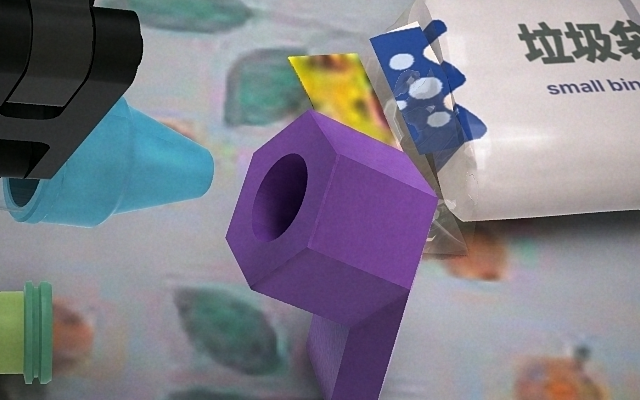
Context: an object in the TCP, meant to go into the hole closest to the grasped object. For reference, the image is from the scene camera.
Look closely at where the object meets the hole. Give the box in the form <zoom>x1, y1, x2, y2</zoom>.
<zoom>40, 30, 410, 400</zoom>
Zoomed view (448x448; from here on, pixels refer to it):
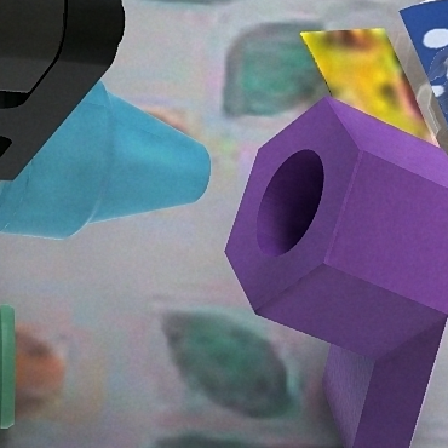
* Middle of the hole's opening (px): [289, 202]
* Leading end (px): [199, 173]
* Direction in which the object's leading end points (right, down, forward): [0.87, 0.13, 0.48]
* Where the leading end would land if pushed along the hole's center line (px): [291, 212]

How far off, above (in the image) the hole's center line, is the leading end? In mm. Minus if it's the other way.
-1.6

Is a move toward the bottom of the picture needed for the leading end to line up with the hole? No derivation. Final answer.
No

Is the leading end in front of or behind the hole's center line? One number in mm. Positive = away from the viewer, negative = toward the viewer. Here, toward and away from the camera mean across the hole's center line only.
-2.3

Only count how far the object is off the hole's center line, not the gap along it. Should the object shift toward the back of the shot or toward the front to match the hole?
Toward the back
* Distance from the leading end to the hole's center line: 2.8 mm
